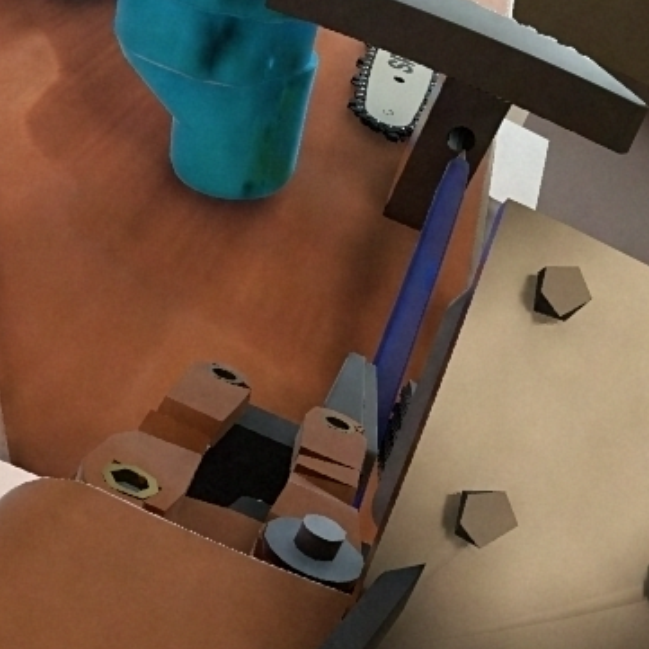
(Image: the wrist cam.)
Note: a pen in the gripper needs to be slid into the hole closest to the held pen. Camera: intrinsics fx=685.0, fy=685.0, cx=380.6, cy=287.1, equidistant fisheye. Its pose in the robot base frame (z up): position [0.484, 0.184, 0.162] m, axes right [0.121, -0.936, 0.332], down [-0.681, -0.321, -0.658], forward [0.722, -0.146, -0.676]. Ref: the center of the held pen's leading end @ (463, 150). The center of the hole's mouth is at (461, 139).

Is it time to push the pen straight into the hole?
Not yet. Tilt the pen's tail end 3.6° right and 11.9° closer to the camera, pivoting on its leading end. Shift the pen 0.0017 m left. Then push it straight in.
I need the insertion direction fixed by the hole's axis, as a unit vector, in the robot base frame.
[1.00, -0.08, 0.00]
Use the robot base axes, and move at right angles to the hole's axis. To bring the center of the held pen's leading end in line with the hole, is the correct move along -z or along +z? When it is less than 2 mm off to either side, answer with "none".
none
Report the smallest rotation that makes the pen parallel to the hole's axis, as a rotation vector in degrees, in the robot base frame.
[1, 12, 1]
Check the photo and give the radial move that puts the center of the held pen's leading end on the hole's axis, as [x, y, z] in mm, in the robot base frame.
[0.1, 1.7, -0.4]
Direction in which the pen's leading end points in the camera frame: [0.27, -0.78, 0.57]
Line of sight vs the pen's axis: 42.2°
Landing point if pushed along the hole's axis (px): (465, 140)
